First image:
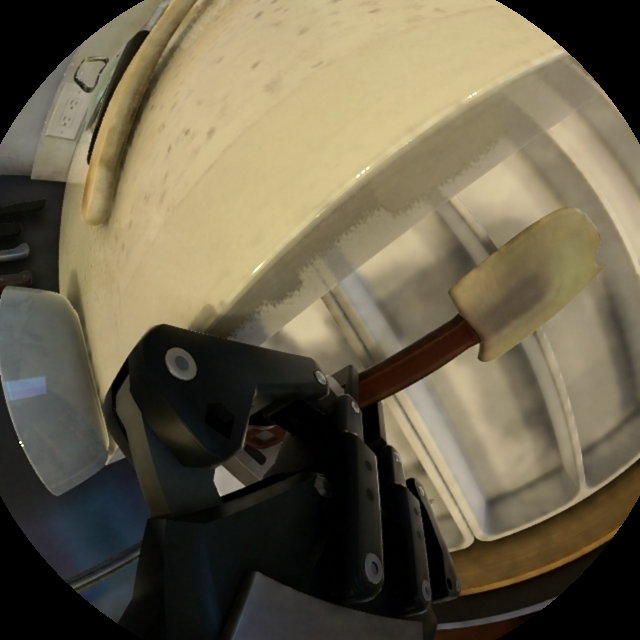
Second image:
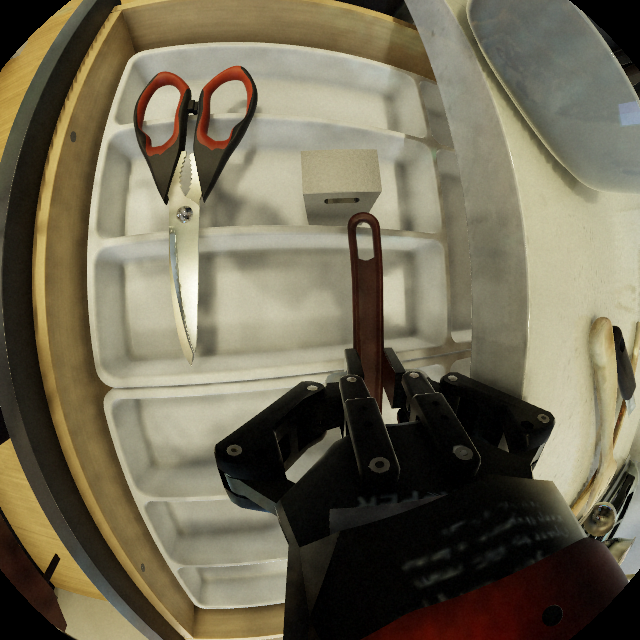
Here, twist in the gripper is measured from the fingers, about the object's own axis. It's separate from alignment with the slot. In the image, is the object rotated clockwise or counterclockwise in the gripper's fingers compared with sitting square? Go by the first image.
counterclockwise
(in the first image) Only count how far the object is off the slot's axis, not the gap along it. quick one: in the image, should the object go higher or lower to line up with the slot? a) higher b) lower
b
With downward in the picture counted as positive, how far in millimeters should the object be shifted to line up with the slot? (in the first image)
+10.4 mm
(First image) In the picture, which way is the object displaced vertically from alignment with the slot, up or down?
Up
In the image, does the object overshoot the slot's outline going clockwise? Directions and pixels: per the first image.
No.
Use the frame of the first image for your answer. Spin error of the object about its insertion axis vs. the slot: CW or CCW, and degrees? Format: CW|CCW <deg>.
CCW 8.4
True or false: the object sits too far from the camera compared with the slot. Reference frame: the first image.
False
